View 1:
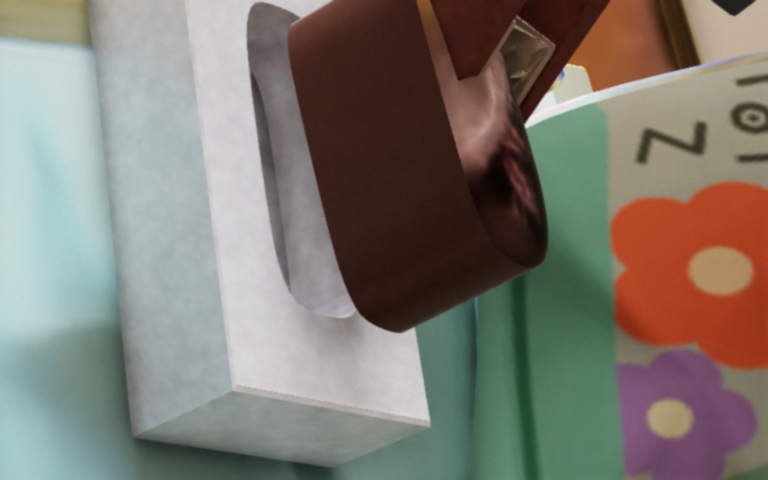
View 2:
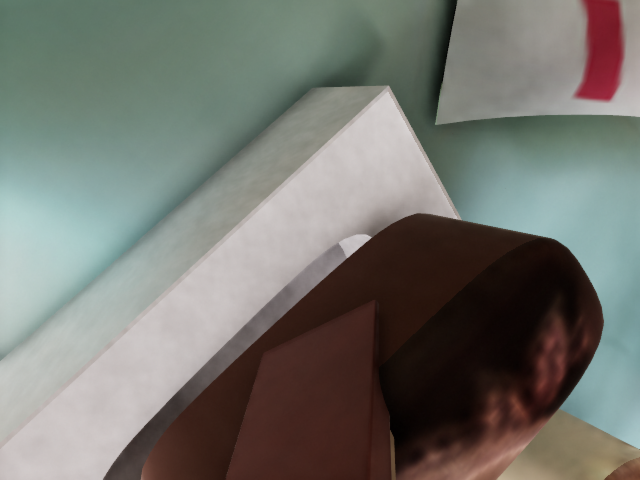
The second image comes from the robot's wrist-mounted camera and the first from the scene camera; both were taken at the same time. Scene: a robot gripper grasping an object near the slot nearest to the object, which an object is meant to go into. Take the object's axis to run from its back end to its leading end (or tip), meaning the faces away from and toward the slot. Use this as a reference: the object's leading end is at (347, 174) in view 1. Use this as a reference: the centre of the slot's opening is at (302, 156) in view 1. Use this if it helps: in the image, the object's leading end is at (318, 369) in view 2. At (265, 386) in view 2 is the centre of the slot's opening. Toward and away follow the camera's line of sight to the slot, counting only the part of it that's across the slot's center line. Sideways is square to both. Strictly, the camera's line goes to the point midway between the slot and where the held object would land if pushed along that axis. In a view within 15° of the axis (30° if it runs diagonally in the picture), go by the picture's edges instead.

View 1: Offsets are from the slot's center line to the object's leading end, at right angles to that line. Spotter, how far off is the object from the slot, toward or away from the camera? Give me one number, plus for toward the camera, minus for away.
+3.4 mm
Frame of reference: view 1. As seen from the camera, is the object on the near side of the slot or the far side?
near
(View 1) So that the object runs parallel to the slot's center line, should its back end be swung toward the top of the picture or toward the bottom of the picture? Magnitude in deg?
0°
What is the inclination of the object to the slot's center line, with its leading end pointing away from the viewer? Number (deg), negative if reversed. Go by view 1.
-9
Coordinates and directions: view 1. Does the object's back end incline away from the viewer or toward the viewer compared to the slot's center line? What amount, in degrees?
9° away
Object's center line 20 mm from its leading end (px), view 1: (416, 136)
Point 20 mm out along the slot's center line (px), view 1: (363, 122)
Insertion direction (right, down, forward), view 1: [-0.73, 0.36, 0.58]
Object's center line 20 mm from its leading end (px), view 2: (362, 408)
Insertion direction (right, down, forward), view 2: [-0.52, -0.19, 0.83]
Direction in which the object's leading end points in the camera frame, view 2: [-0.38, -0.15, 0.91]
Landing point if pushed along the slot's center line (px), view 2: (291, 350)
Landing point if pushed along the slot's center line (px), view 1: (312, 192)
